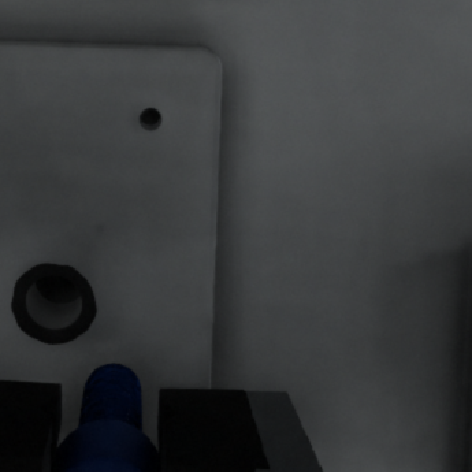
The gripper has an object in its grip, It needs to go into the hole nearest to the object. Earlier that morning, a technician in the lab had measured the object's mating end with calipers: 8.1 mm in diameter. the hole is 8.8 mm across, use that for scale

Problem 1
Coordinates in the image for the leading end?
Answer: (112, 390)
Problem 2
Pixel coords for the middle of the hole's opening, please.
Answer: (53, 304)
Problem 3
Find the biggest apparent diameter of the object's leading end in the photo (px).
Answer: 59 px
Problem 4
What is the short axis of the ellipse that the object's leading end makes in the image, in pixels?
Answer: 56 px
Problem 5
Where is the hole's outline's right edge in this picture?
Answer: (82, 309)
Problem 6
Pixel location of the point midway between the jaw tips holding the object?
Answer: (109, 438)
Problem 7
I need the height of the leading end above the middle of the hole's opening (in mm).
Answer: 8 mm
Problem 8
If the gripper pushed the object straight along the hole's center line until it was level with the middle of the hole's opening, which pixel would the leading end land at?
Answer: (114, 362)
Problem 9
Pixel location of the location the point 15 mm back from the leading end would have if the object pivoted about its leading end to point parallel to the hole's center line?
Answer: (107, 459)
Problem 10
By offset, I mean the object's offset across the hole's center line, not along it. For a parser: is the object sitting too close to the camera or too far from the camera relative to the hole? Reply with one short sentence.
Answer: It is too far from the camera.
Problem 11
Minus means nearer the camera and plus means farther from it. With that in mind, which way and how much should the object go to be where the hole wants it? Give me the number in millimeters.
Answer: -7 mm
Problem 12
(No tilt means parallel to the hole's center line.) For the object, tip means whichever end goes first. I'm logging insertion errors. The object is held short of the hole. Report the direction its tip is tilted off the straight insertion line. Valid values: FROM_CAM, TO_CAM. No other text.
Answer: FROM_CAM
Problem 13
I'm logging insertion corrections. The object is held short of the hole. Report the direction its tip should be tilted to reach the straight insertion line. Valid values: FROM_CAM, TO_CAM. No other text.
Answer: TO_CAM
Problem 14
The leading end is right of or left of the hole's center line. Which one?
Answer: right
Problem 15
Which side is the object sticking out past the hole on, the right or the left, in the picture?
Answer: right
